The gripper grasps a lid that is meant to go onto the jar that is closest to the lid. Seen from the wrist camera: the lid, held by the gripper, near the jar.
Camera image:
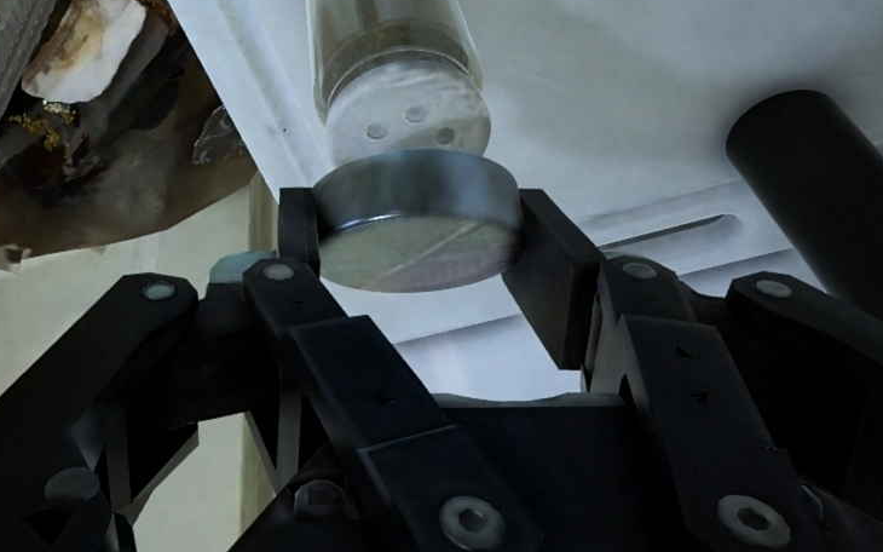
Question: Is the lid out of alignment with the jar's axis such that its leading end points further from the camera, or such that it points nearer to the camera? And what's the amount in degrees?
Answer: Nearer, 20°
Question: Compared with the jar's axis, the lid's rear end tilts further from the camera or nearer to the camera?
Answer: Further
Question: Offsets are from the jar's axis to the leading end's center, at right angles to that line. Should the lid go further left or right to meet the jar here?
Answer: right
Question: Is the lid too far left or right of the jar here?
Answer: left
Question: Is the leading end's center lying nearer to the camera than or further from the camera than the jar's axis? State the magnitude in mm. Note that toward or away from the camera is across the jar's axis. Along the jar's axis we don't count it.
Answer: 0.0 mm
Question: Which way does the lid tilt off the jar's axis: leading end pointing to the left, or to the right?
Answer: Right
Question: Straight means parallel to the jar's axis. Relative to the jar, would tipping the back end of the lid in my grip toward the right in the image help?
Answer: Yes
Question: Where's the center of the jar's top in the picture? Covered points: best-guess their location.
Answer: (408, 141)
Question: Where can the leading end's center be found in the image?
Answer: (410, 197)
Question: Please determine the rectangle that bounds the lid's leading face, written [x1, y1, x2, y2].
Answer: [307, 146, 517, 237]
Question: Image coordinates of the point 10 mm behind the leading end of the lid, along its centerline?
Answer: (414, 241)
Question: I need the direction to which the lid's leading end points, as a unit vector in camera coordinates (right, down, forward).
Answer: [-0.01, -0.87, 0.49]
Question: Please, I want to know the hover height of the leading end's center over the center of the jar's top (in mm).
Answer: 18.0 mm
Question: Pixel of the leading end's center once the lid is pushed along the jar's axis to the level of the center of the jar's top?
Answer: (399, 143)
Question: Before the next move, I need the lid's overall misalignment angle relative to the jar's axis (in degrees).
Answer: 20°
